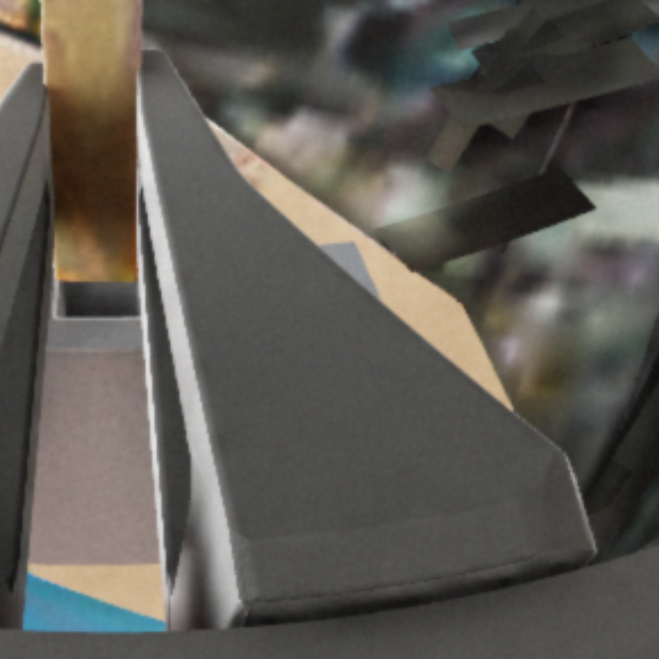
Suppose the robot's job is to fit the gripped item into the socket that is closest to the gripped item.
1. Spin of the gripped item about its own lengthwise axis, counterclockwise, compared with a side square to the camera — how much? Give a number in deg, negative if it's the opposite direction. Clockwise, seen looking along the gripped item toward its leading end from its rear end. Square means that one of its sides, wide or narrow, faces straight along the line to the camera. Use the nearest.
-3
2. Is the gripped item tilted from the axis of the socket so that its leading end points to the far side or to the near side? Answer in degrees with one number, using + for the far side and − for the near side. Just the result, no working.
12
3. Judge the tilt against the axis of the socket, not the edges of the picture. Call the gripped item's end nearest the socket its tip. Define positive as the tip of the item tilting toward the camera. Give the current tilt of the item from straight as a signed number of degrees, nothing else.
-12
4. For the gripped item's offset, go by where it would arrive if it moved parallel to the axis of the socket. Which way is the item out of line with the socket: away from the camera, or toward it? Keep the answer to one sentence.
It is out of line toward the camera.
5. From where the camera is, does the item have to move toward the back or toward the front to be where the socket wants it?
back
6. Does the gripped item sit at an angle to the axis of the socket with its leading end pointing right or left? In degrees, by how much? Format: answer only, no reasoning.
0 deg
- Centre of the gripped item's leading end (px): (97, 257)
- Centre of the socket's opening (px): (100, 295)
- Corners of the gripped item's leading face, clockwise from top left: (60, 231), (138, 233), (138, 284), (54, 281)
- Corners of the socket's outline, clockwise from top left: (59, 274), (141, 273), (144, 316), (56, 317)
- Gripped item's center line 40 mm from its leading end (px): (93, 14)
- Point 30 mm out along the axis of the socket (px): (95, 112)
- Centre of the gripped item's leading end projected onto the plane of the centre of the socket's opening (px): (99, 301)
